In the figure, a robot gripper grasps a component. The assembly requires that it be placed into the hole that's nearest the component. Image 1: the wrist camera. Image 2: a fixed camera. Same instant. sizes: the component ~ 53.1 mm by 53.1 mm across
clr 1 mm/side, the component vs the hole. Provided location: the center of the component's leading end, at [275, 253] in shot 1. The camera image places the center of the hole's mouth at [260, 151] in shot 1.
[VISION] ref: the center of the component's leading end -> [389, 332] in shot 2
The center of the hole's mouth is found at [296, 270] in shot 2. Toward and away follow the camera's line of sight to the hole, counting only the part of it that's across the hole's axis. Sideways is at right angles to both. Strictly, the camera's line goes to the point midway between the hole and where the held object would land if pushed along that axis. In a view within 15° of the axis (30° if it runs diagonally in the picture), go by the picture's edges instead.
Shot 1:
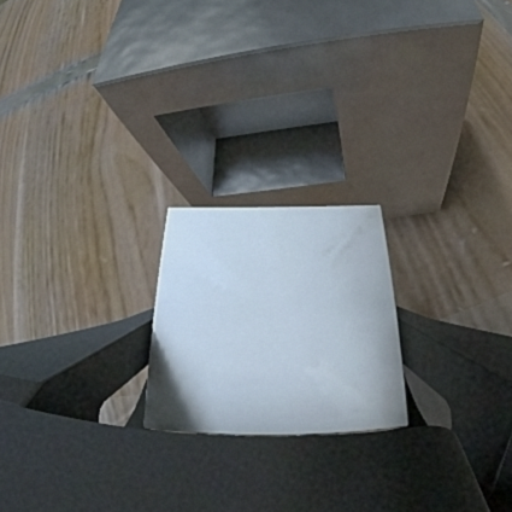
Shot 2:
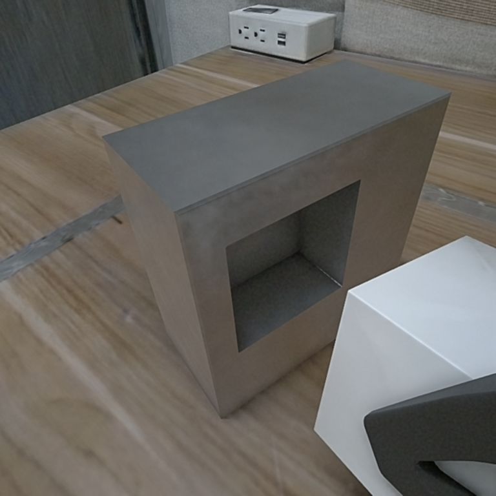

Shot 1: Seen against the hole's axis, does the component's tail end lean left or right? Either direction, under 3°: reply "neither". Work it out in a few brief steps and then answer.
Leading end at [275, 253]
50 mm back along its center line: [276, 426]
If it were straight, that would be at [278, 426]
The difference has a component of 2.2 px left
At about 3.89 px/mm, that's 2.2 / 3.89 = 0.6 mm
Its tail end leans asin(0.6 / 50) = 1° that way, so its leading end points right
Answer: neither
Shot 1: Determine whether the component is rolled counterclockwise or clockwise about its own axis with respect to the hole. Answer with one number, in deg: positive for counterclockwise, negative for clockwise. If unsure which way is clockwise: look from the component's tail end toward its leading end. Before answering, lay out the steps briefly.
Across its leading end, its midline runs from [186, 253] to [363, 251]
Matched to the hole, that would run from [191, 260] to [364, 243]
So it's rolled about 12° clockwise
Answer: -12
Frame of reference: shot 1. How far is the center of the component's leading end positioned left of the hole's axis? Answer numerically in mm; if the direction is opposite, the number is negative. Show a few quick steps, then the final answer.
Leading end at [275, 253], hole at [260, 151]
Gap along the axis ≈ 37.6 mm
Pushed straight in, it lands at [272, 147]
Its miss has a component of 12.3 px right
Scale that way ≈ 2.94 px/mm
Offset = 12.3 / 2.94 = 4.2 mm
Answer: -4.2
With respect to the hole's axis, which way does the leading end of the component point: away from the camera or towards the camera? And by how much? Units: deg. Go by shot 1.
6° away
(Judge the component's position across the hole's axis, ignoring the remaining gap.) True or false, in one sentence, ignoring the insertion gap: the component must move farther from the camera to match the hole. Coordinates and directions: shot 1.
True, it must move farther from the camera.
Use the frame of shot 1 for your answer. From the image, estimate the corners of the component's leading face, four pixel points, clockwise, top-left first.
[167, 206], [381, 204], [350, 284], [200, 285]
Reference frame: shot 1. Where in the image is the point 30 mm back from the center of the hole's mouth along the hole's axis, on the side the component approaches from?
[260, 233]
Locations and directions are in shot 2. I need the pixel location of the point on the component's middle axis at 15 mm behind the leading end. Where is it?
[434, 365]
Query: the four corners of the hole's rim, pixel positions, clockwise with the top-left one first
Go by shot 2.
[225, 247], [361, 178], [342, 286], [238, 353]
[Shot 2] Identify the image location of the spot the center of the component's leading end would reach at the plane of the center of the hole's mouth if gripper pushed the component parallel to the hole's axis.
[306, 262]
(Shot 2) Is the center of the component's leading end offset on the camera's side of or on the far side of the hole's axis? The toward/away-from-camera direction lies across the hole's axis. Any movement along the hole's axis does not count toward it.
far side
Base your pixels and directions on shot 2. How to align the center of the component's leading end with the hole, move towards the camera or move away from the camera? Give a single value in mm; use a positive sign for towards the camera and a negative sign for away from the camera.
1.5
